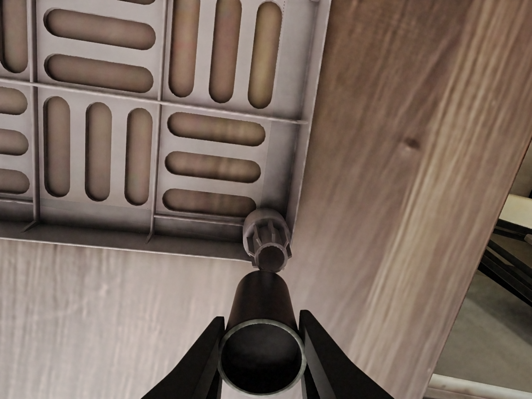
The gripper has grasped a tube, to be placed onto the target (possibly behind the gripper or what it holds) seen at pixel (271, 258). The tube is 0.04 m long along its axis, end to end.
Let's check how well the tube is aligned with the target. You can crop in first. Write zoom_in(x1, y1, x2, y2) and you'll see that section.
zoom_in(160, 189, 370, 399)
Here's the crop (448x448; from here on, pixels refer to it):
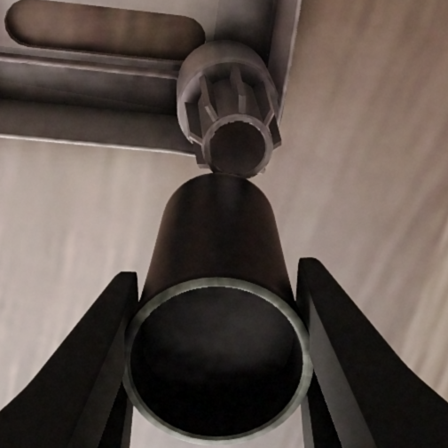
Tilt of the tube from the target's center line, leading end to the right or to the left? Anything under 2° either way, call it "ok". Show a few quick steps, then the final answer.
Leading end at (218, 221)
30 mm back along its center line: (217, 318)
If it were straight, that would be at (232, 319)
The difference has a component of 14.6 px to the left
At about 6.39 px/mm, that's 14.6 / 6.39 = 2.3 mm
Its rear end leans asin(2.3 / 30) = 4° that way, so its leading end points to the right
Answer: right
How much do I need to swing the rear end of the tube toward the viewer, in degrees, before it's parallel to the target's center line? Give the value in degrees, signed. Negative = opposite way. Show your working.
If it were straight, the tube would be seen about 30° from end-on
It's seen about 29° from end-on
Its rear end leans 30 - 29 = 1° toward the viewer, so its leading end points away from the viewer
Answer: -1
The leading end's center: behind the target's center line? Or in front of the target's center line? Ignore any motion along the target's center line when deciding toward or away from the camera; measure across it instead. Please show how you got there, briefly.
Leading end at (218, 221), target at (237, 148)
Gap along the axis ≈ 1.4 mm
Pushed straight on, it lands at (218, 217)
Its miss has a component of 64.4 px away from the viewer
Scale that way ≈ 4.55 px/mm
Offset = 64.4 / 4.55 = 14.2 mm
Answer: behind
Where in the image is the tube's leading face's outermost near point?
(208, 170)
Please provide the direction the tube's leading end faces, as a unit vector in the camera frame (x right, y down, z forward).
[0.00, -0.21, 0.98]
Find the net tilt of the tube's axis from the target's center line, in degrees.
5°
